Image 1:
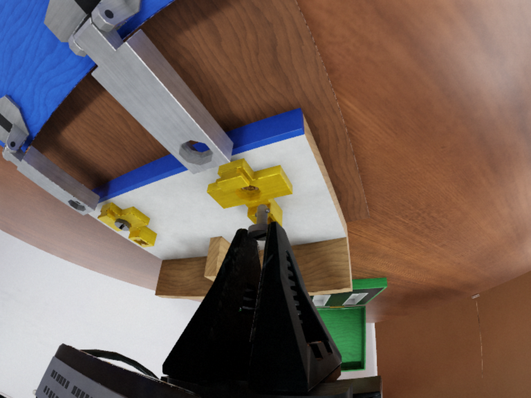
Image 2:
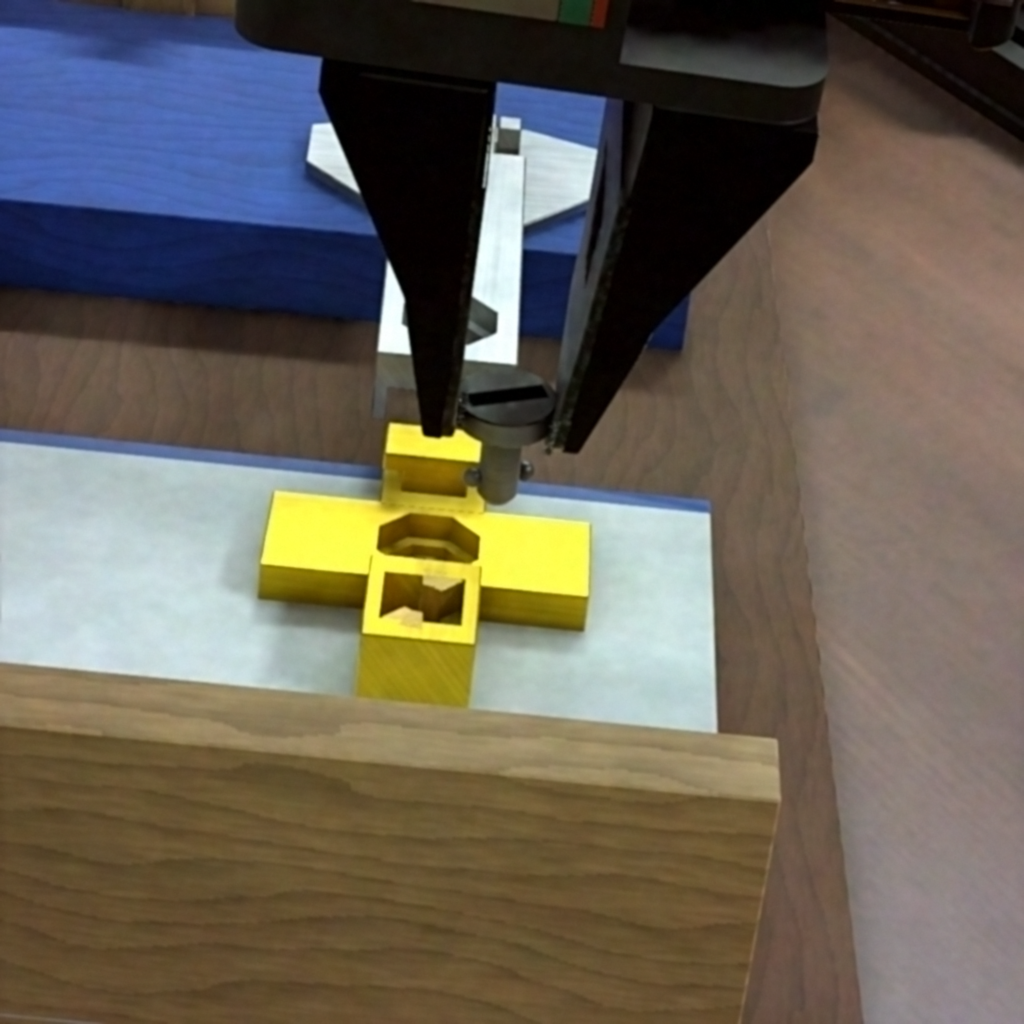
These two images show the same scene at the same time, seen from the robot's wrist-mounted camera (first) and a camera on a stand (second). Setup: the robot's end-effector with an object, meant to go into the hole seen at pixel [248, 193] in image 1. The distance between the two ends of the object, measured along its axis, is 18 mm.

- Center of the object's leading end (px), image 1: (262, 205)
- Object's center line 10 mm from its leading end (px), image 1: (261, 221)
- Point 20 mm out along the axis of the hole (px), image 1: (245, 222)
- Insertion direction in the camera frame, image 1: [0.06, -0.82, 0.57]
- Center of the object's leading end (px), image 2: (496, 498)
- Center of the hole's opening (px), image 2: (428, 542)
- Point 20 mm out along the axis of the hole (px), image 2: (439, 427)
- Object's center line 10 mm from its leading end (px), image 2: (501, 442)
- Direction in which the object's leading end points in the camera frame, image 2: [-0.09, 0.79, 0.61]
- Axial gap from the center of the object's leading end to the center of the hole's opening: 9.9 mm
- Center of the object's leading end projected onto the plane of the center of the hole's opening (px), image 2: (489, 554)
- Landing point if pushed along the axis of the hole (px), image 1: (263, 191)

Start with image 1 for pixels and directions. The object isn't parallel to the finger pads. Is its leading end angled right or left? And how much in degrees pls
3 degrees right

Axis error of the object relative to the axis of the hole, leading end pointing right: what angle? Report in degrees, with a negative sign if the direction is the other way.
-2

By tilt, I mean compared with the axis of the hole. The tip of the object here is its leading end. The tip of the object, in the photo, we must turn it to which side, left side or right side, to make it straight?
right

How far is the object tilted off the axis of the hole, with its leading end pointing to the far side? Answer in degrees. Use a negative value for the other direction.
-4

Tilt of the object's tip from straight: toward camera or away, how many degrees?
Toward, 4°

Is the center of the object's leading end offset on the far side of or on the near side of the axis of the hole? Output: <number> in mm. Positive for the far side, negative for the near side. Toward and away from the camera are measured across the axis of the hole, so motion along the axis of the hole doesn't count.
-3.3

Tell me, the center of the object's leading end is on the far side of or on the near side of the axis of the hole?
Near side
